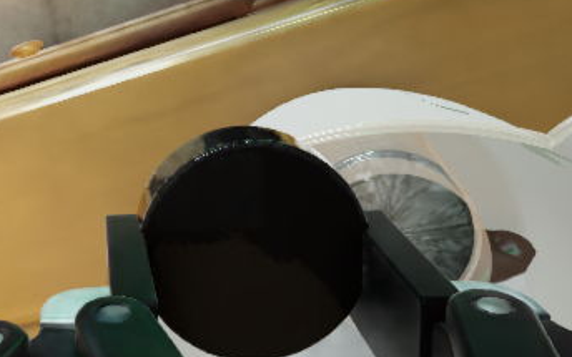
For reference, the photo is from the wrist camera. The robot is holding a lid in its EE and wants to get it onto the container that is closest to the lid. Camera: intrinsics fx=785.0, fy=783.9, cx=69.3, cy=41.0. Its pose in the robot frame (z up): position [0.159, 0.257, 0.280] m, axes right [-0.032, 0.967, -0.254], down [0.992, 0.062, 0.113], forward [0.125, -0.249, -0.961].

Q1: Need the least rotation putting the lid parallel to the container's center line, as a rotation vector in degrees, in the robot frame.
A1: [14, -1, 0]

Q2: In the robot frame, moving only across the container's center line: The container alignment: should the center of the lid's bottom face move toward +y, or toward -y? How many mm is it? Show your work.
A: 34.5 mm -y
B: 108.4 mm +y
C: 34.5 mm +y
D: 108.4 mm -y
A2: Move to the right ≈ 31.1 mm, along [-0.21, 0.98, 0.00]
Move further from the camera ≈ 19.0 mm, along [0.98, 0.21, 0.00]
y: 31.1 × 0.98 + 19.0 × 0.21 = 34.5 mm
Answer: C

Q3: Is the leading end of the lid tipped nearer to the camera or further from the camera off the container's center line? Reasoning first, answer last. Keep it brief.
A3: Leading end at (242, 230)
10 mm back along its center line: (252, 250)
If it were straight, that would be at (240, 248)
The difference has a component of 3.4 px further from the camera
At about 5.03 px/mm, that's 3.4 / 5.03 = 0.7 mm
Its rear end leans asin(0.7 / 10) = 4° that way, so its leading end points nearer to the camera
Answer: Nearer

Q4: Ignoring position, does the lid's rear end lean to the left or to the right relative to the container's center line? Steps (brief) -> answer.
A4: Leading end at (242, 230)
10 mm back along its center line: (252, 250)
If it were straight, that would be at (240, 248)
The difference has a component of 11.8 px to the right
At about 5.24 px/mm, that's 11.8 / 5.24 = 2.3 mm
Its rear end leans asin(2.3 / 10) = 13° that way, so its leading end points to the left
Answer: Right

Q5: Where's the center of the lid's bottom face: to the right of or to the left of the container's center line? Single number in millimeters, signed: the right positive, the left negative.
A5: -31.1

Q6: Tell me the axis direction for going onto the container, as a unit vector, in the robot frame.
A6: [0.00, 0.00, -1.00]

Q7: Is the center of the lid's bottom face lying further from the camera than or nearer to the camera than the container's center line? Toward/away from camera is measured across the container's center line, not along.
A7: Nearer

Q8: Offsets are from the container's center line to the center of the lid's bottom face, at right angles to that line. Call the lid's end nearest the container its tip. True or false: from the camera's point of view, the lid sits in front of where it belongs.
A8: True
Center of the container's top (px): (388, 235)
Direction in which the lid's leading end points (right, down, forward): [0.02, -0.14, 0.99]
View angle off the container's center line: 21°
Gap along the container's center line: 41.8 mm
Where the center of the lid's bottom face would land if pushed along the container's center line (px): (249, 174)
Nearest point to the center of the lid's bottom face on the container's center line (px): (416, 310)
